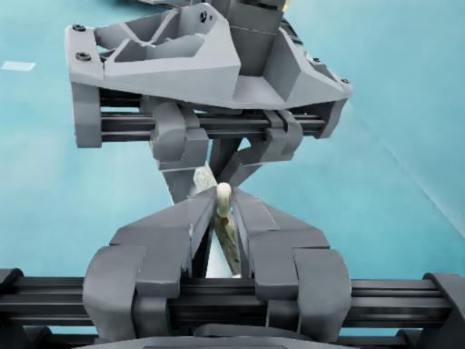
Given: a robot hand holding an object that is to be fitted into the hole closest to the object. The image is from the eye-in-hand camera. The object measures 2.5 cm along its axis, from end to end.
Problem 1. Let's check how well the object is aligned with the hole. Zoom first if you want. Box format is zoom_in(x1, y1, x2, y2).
zoom_in(170, 150, 270, 250)
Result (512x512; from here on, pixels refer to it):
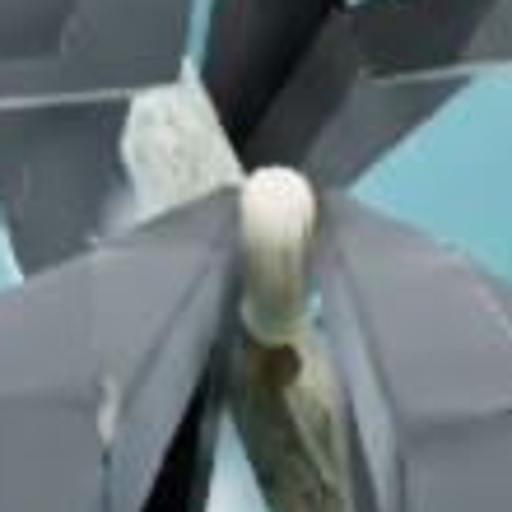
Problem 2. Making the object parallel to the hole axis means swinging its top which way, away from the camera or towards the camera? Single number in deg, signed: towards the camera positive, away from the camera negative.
-7
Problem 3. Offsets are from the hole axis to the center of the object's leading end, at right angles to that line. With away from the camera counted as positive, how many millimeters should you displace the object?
-2 mm
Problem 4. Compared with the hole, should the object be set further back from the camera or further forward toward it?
Further forward
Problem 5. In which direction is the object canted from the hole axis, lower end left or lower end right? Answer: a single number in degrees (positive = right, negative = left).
14
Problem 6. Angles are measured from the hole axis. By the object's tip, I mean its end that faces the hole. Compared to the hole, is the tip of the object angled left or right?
Right.
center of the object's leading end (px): x=277, y=326
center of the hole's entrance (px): x=271, y=361
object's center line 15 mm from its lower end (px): x=277, y=244
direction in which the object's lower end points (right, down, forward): [-0.02, 0.70, 0.71]
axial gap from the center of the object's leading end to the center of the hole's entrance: 4 mm
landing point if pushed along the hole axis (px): x=268, y=347
